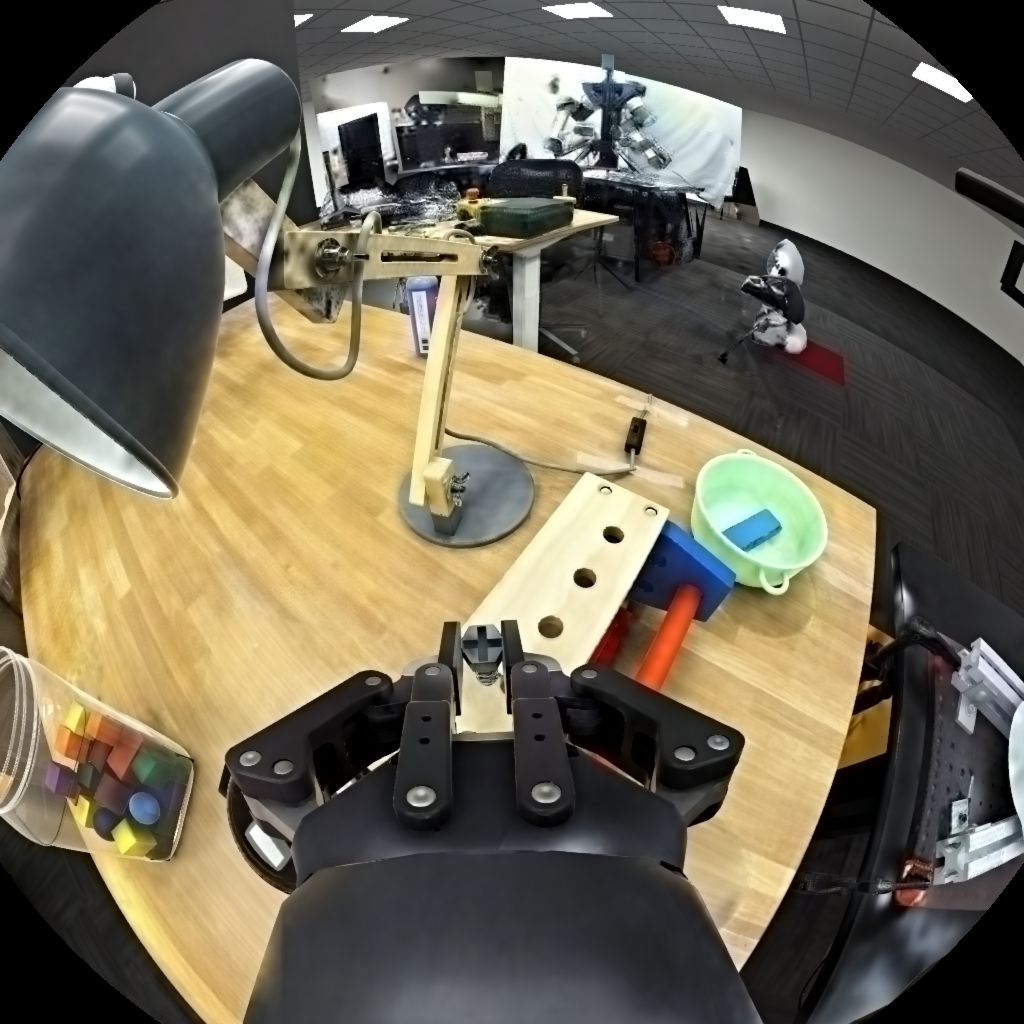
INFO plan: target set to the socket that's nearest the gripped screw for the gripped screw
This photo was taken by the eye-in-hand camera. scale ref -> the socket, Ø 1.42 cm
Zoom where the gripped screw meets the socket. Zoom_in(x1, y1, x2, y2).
zoom_in(410, 630, 550, 770)
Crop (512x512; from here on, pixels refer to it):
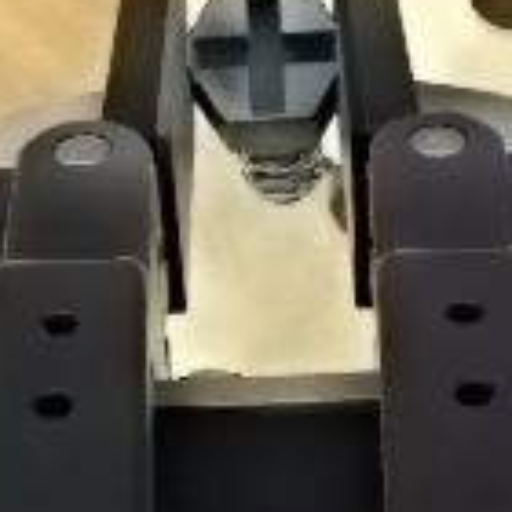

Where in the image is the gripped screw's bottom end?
(284, 181)

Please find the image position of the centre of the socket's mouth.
(377, 196)

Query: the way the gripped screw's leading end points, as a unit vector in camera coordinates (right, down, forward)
[-0.01, 0.63, 0.78]

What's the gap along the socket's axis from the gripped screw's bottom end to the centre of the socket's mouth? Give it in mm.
9.8 mm

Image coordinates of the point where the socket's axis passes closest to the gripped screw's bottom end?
(377, 175)

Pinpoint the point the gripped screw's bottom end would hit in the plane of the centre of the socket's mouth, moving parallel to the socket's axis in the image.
(288, 201)

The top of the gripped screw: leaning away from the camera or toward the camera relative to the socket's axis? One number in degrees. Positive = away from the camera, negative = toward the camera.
-1

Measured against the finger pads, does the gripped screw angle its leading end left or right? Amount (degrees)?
right, 1 degree
